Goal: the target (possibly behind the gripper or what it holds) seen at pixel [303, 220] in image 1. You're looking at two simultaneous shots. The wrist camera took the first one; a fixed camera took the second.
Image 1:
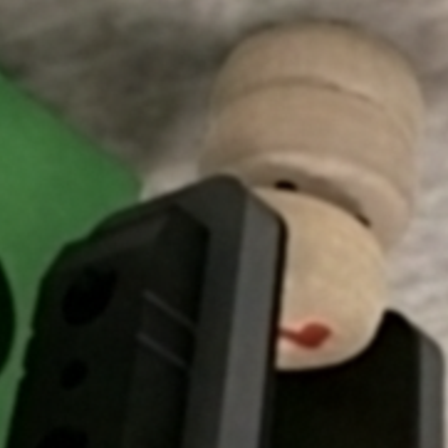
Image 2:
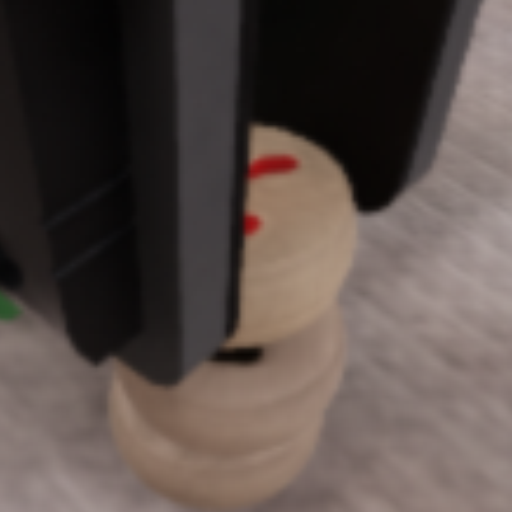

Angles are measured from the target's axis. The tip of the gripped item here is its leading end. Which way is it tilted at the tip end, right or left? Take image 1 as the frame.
right

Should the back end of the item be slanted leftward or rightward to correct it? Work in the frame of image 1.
It should be slanted rightward.

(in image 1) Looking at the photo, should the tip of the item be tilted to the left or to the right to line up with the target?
To the left.

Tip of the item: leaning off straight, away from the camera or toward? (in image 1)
Toward

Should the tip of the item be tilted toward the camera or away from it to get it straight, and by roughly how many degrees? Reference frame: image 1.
Away from the camera, 3°

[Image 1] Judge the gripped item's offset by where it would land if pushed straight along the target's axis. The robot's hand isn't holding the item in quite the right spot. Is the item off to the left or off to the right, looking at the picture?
It's off to the left.

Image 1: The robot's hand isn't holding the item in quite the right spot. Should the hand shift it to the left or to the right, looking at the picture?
It should shift it to the right.
